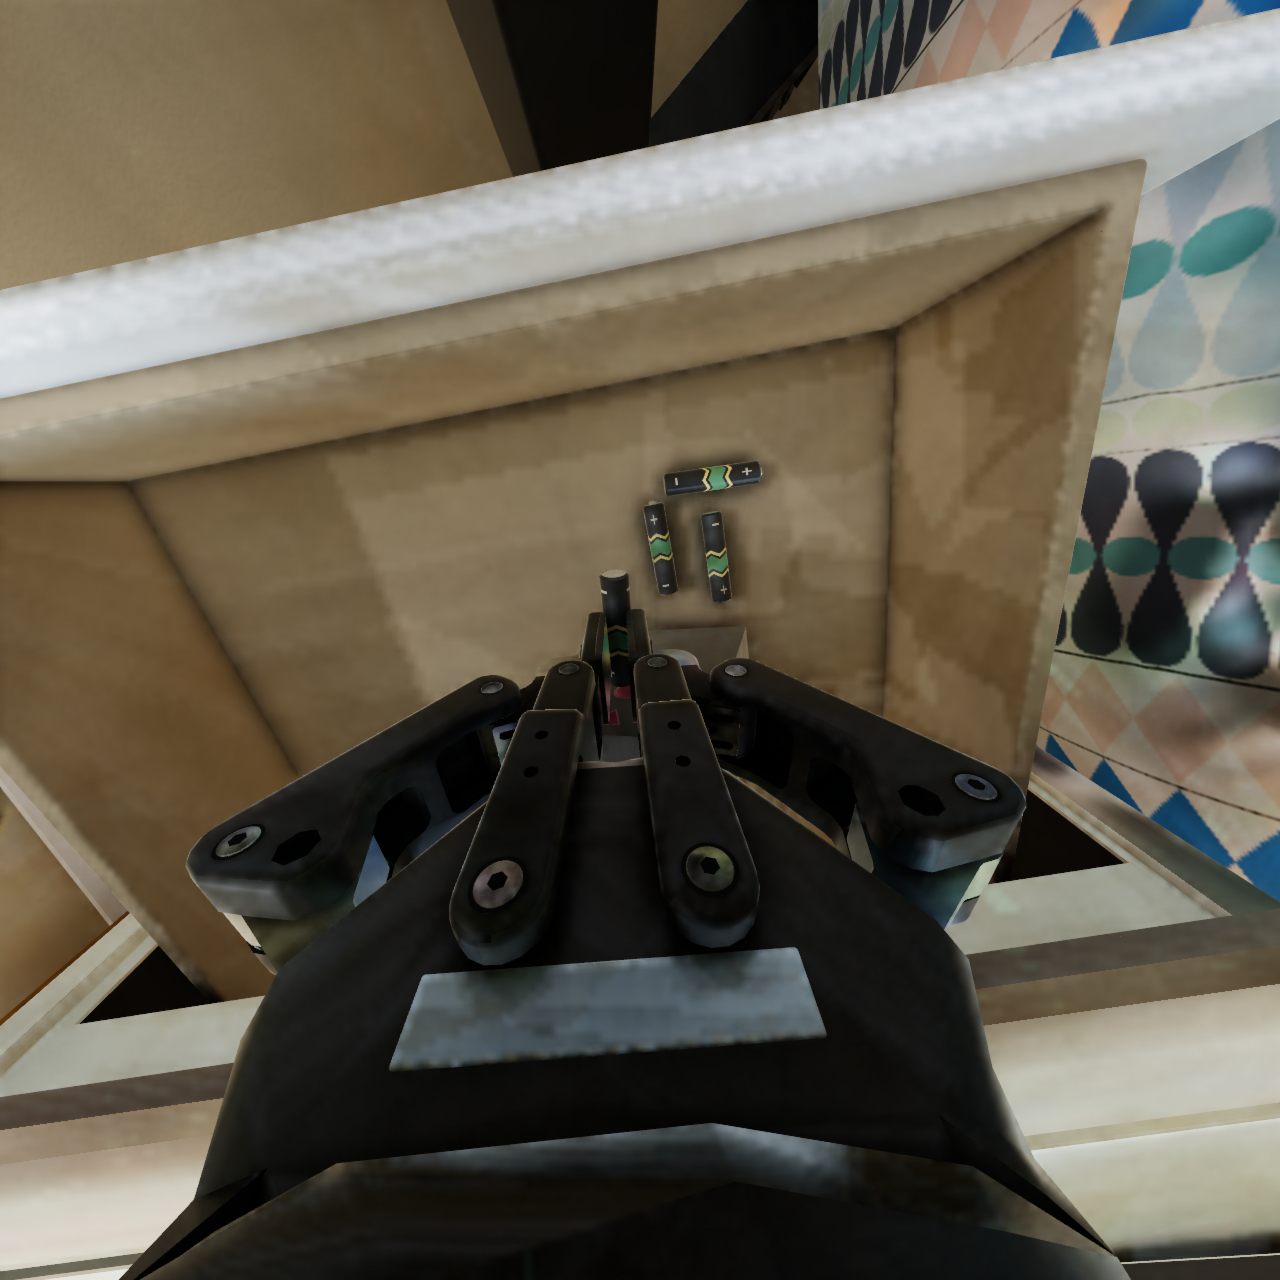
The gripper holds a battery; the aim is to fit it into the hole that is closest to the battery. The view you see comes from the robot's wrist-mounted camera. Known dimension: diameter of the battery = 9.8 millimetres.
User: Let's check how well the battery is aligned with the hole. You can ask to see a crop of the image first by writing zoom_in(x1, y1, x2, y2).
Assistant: zoom_in(550, 600, 670, 720)
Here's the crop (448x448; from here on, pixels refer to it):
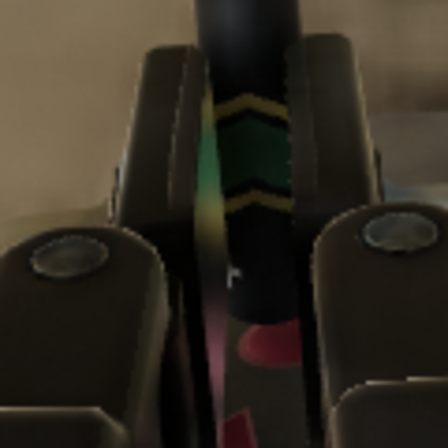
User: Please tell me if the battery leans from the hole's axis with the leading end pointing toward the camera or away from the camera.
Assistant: Away
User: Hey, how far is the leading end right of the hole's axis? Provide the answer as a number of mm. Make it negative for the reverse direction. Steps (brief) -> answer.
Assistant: Leading end at [271, 313], hole at [298, 336]
Gap along the axis ≈ 2.2 mm
Pushed straight in, it lands at [276, 332]
Its miss has a component of 21.0 px left
Scale that way ≈ 9.95 px/mm
Offset = 21.0 / 9.95 = 2.1 mm
Answer: -2.1
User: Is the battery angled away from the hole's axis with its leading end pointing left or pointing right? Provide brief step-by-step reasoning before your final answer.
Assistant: Leading end at [271, 313]
30 mm back along its center line: [249, 41]
If it were straight, that would be at [209, 31]
The difference has a component of 37.2 px right
At about 10.8 px/mm, that's 37.2 / 10.8 = 3.4 mm
Its tail end leans asin(3.4 / 30) = 7° that way, so its leading end points left
Answer: Left
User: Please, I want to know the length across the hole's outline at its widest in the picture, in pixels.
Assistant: 106
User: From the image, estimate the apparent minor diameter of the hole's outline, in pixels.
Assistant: 48
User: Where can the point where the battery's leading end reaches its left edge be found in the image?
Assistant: [229, 318]
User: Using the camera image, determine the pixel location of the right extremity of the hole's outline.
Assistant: [350, 324]
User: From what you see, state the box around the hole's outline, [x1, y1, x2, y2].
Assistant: [246, 310, 350, 363]
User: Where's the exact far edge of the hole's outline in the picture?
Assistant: [293, 313]
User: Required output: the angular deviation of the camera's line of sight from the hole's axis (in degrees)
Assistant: 63
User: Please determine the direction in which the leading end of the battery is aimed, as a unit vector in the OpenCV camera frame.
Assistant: [0.05, 0.88, 0.47]
